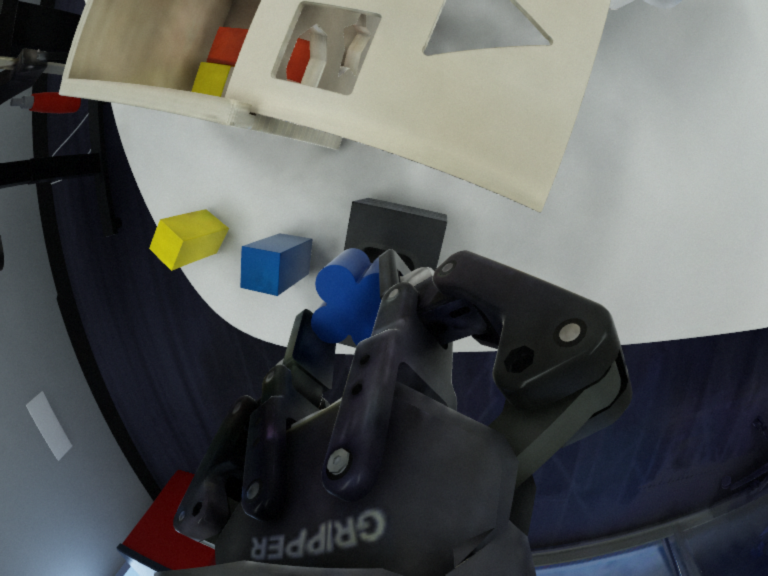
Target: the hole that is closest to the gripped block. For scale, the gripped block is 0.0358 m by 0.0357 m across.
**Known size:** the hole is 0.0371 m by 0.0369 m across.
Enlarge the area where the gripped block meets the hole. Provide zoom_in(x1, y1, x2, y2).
zoom_in(310, 210, 460, 360)
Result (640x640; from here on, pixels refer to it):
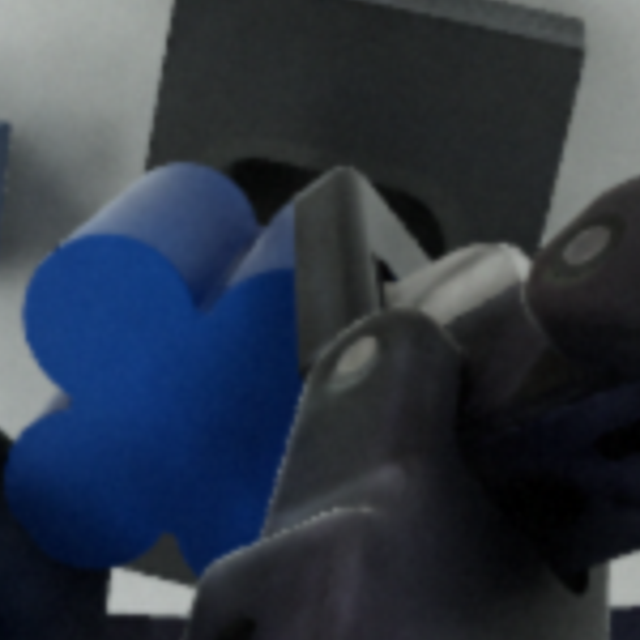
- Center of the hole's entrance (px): (307, 295)
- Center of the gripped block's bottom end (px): (247, 319)
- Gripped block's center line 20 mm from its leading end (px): (219, 369)
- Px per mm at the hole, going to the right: 6.8
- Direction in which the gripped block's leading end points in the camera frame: [0.11, -0.28, 0.95]
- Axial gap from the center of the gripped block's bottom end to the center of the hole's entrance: 37 mm
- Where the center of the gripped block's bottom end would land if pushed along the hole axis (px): (299, 247)

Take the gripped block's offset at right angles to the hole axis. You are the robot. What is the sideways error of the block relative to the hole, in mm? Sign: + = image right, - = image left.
-1 mm

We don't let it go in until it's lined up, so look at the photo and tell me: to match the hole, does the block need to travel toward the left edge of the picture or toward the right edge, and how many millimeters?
Toward the right edge, 1 mm

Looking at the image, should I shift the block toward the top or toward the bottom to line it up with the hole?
Shift it toward the bottom of the image.

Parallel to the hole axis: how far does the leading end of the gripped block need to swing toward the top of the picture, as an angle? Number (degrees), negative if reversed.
+0.6

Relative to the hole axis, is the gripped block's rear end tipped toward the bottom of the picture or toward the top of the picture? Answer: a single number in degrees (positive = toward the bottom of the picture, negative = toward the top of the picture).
-0.6
